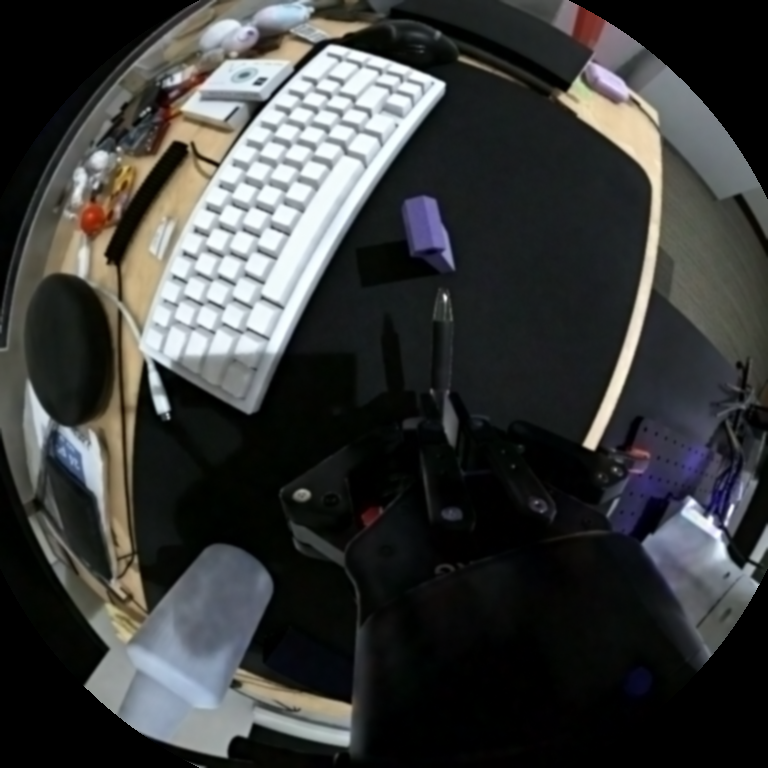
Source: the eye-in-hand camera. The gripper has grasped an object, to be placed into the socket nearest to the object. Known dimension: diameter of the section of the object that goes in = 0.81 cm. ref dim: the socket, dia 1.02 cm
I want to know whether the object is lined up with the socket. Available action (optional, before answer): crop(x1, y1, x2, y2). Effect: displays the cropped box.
crop(360, 240, 490, 370)
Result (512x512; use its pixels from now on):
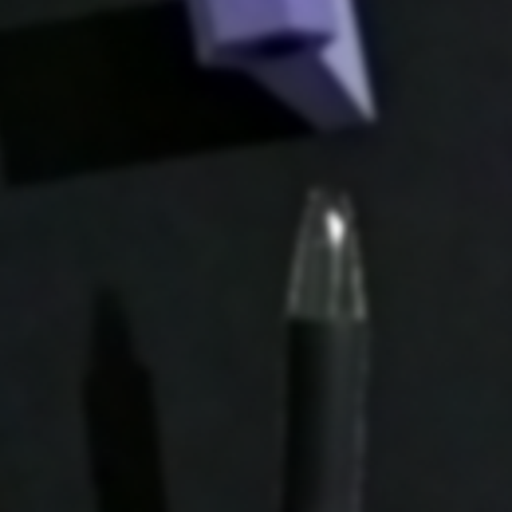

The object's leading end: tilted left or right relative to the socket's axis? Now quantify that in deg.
10.2° right

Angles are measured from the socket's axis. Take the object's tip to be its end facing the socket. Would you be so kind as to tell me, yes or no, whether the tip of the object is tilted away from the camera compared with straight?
No

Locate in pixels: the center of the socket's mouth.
(269, 49)

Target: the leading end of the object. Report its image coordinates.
(328, 187)

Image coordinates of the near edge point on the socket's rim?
(267, 39)

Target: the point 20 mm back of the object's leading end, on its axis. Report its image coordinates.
(326, 336)

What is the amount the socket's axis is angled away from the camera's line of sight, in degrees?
74.2

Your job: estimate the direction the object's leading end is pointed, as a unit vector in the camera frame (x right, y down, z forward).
[-0.02, -0.93, -0.36]

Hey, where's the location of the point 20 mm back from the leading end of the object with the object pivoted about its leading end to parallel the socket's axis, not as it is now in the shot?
(353, 337)

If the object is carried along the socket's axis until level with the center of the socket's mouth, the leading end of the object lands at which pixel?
(302, 44)
